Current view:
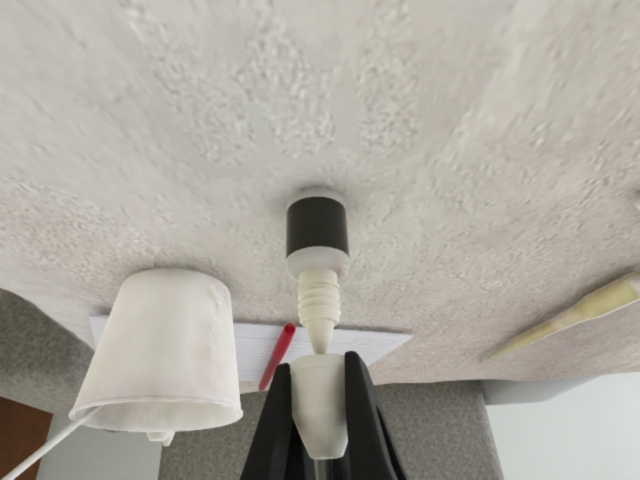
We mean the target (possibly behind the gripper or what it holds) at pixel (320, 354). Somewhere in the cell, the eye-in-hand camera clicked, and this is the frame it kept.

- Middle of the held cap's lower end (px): (321, 363)
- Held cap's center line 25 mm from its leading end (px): (326, 455)
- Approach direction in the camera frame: [-0.06, -0.84, 0.54]
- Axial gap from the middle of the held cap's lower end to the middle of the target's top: 2.2 mm
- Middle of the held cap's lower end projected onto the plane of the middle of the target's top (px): (321, 355)
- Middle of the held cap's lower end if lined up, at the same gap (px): (321, 361)
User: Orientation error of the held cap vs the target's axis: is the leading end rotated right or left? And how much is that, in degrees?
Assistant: 0°
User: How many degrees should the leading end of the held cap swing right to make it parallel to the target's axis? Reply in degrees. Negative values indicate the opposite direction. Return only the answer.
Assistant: 0
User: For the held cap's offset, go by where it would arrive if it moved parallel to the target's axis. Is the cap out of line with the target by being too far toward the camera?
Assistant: No
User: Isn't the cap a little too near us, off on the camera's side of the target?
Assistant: No
